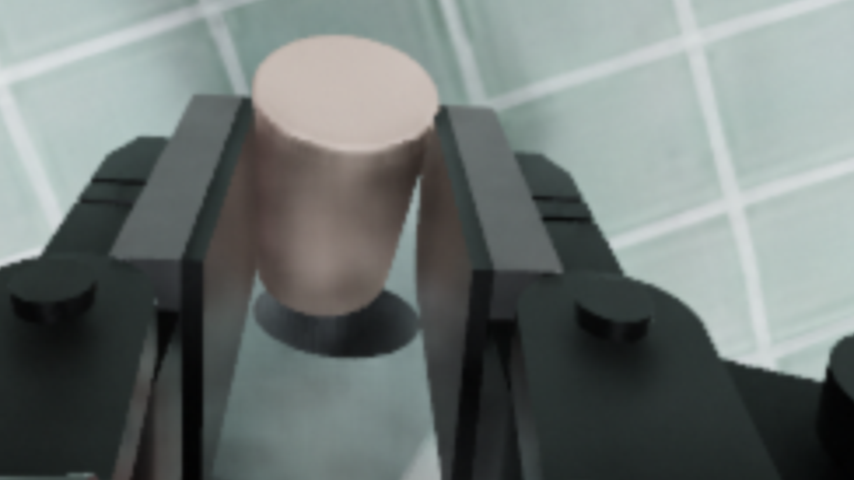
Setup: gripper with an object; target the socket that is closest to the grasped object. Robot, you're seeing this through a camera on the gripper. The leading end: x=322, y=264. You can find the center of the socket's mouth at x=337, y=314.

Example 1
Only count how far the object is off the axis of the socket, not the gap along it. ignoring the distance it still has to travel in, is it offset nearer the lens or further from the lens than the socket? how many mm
nearer the lens, 7.0 mm

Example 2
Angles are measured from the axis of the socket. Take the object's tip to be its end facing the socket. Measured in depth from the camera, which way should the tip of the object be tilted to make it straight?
Toward the camera

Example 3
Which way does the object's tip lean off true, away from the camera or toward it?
Away

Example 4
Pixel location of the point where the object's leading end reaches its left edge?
x=255, y=255

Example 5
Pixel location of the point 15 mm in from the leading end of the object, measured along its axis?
x=335, y=172

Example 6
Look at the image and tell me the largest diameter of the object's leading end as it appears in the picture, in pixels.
135

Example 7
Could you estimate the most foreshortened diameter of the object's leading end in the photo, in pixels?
104

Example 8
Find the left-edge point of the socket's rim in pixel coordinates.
x=253, y=304

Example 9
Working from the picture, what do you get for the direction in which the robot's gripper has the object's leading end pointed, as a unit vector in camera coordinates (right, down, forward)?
[-0.14, 0.81, 0.58]

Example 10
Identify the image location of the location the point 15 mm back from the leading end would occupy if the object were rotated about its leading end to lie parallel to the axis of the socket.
x=337, y=144

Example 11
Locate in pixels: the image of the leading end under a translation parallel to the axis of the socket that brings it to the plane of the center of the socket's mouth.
x=313, y=339
